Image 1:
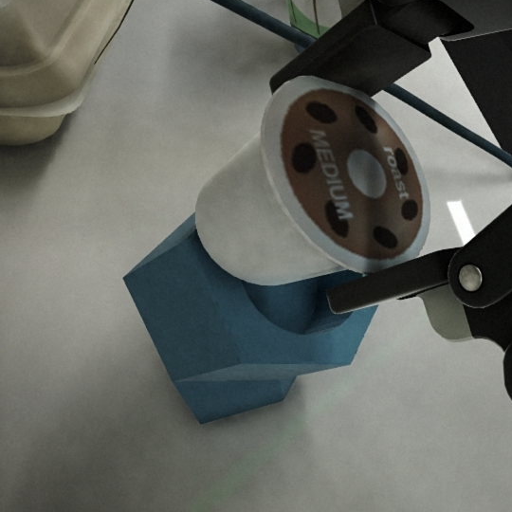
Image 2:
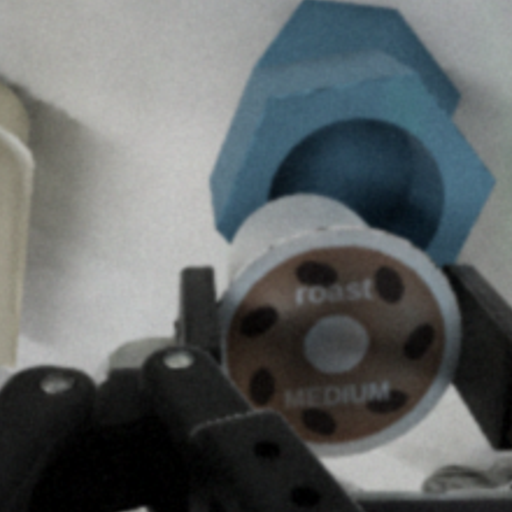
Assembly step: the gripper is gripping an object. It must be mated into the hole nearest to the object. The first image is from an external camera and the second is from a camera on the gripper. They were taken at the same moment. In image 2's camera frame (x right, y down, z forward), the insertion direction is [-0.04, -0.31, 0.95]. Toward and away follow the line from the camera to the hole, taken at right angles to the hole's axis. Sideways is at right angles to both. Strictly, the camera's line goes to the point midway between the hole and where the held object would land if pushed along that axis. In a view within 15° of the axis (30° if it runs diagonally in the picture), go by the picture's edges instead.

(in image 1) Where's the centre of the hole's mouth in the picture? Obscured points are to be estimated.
[308, 266]
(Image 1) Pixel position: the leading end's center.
[261, 226]
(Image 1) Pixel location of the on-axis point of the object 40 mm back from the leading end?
[352, 179]
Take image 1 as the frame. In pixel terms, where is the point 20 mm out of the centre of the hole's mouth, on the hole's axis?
[349, 249]
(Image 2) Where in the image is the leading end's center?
[299, 262]
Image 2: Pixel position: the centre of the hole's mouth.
[356, 205]
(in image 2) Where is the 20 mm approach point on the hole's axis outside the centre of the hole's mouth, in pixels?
[375, 235]
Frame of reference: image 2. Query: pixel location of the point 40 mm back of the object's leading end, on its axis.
[331, 338]
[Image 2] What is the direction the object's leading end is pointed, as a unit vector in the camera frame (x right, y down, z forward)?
[-0.05, -0.30, 0.95]
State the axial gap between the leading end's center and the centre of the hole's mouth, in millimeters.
2.6 mm
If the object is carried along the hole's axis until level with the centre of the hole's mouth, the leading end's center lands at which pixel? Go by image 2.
[298, 258]
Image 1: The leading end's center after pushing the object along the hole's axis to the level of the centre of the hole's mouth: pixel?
[256, 228]
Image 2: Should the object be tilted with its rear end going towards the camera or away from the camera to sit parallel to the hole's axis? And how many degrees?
0°
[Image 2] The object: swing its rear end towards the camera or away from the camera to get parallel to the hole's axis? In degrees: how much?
0°
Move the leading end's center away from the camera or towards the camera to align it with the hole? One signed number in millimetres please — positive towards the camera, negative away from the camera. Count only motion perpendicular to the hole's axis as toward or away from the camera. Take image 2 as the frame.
+6.0
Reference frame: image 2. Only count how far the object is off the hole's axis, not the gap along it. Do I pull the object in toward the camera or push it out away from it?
Pull it in toward the camera, 6.0 mm.
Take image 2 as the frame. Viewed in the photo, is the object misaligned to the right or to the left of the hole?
Left
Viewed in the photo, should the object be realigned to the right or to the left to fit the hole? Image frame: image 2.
Right
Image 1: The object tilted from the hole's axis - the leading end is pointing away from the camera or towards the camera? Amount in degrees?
towards, 1°
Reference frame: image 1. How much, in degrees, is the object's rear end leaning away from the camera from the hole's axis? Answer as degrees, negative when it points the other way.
+1
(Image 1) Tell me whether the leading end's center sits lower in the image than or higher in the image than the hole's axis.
higher
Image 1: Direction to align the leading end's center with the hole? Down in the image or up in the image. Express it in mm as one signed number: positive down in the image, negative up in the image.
+17.4
